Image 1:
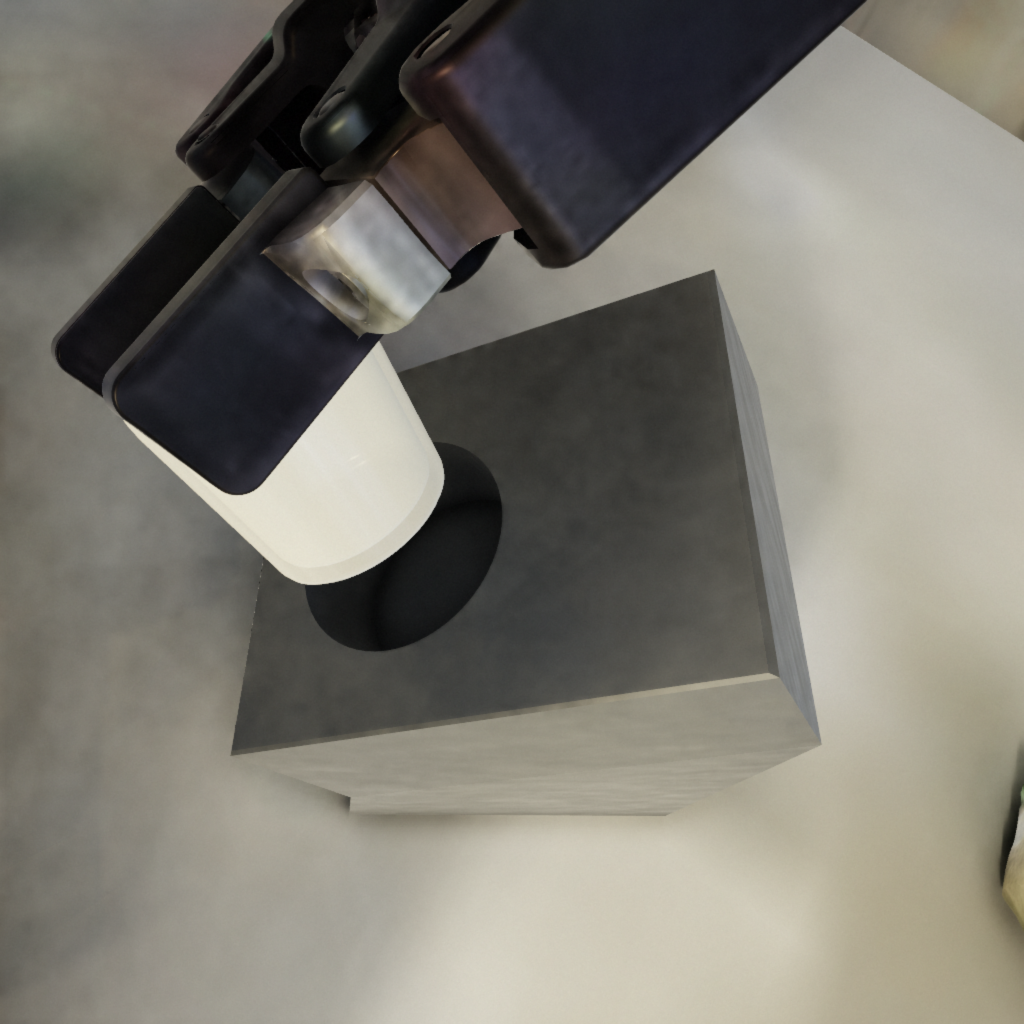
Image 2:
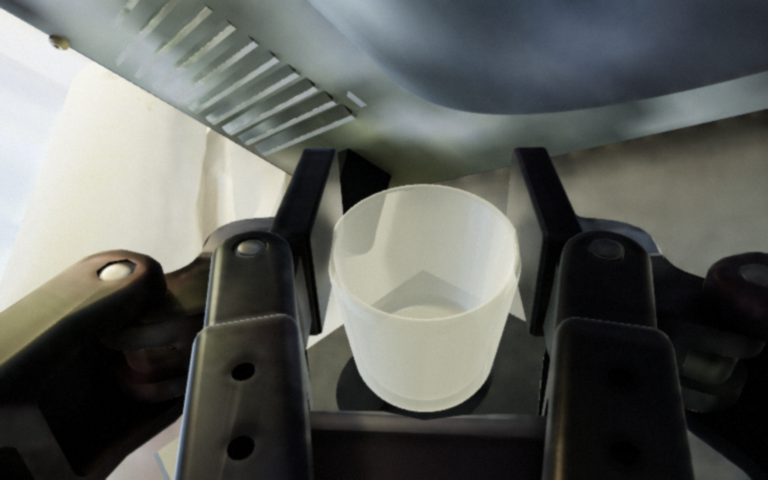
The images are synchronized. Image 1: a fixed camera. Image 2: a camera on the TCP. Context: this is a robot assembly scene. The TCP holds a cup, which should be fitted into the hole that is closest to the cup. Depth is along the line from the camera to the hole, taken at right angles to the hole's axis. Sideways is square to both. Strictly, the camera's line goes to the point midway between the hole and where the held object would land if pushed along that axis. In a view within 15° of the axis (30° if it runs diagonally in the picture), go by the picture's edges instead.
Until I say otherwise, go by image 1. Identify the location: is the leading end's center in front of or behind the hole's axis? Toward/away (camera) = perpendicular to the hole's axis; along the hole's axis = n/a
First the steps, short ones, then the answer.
Image 1: leading end at (365, 519), hole at (399, 540)
Image 2: leading end at (423, 353), hole at (413, 374)
Let g be the gap along the axis, d the offset away from image 1's camera, and s the offset downward in image 1
s ≈ 0.7 mm
In image 1 it looks 6.9 mm out along the axis: 0.69 g + 0.73 d = 6.9
In image 2 it looks 3.8 mm out along the axis: 0.74 g - 0.21 d + 0.64 s = 3.8
Solving: g = 5.7 mm, d = 4.1 mm
Answer: Behind

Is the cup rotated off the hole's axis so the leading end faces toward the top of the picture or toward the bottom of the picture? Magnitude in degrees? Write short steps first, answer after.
Leading end at (365, 519)
10 mm back along its center line: (334, 477)
If it were straight, that would be at (332, 492)
The difference has a component of 13.1 px toward the top of the picture
At about 5.98 px/mm, that's 13.1 / 5.98 = 2.2 mm
Its tail end leans asin(2.2 / 10) = 13° that way, so its leading end points toward the bottom of the picture
Answer: 13 degrees down

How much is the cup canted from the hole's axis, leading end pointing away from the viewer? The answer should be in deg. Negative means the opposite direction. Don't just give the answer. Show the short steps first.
If it were straight, the cup would be seen about 46° from end-on
It's seen about 61° from end-on
Its tail end leans 61 - 46 = 15° away from the viewer, so its leading end points toward the viewer
Answer: -15

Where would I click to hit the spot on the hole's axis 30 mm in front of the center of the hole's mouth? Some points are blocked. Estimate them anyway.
(292, 455)

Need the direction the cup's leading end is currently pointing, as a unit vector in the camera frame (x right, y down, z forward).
[0.44, 0.71, 0.55]

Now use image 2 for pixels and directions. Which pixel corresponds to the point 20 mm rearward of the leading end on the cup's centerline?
(423, 303)

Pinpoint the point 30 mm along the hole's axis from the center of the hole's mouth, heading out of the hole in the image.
(380, 280)

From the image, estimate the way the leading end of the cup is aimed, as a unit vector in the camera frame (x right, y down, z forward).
[0.05, 0.71, 0.71]

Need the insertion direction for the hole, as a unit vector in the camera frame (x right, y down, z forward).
[0.28, 0.83, 0.49]

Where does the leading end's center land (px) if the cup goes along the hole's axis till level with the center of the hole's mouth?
(428, 370)

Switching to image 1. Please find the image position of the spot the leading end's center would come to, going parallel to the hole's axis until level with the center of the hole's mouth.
(383, 533)
